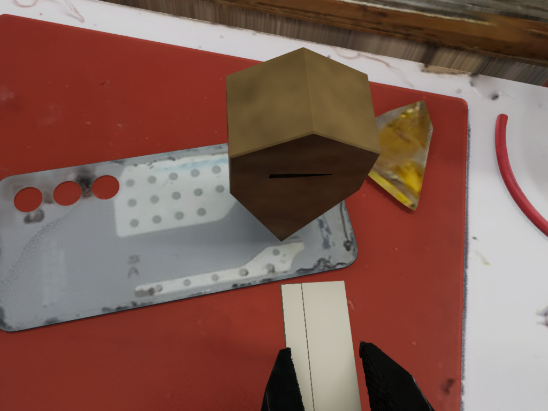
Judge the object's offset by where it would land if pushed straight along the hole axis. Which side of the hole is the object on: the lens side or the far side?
the lens side
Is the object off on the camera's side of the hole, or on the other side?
the camera's side
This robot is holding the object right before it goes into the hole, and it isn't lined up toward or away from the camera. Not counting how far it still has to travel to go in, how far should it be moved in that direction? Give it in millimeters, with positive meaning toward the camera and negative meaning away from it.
-1.8 mm
